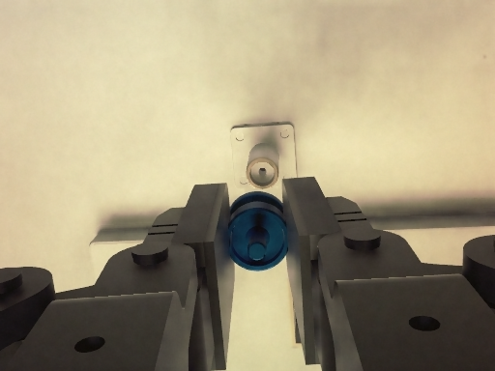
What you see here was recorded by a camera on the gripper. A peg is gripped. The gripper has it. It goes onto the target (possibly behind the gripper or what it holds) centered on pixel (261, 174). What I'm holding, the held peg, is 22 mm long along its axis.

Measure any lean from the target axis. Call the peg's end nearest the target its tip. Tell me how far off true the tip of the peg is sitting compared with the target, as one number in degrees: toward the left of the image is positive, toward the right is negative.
2°
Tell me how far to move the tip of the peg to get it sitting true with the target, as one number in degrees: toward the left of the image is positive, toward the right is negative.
-2°
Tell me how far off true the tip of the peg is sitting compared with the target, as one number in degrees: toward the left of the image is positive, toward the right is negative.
2°
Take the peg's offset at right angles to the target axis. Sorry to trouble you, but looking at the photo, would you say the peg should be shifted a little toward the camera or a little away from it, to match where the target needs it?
toward
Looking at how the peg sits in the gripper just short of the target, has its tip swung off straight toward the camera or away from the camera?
Its tip has swung 7° away from the camera.
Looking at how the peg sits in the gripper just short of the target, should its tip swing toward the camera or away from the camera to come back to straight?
Its tip should swing 7° toward the camera.
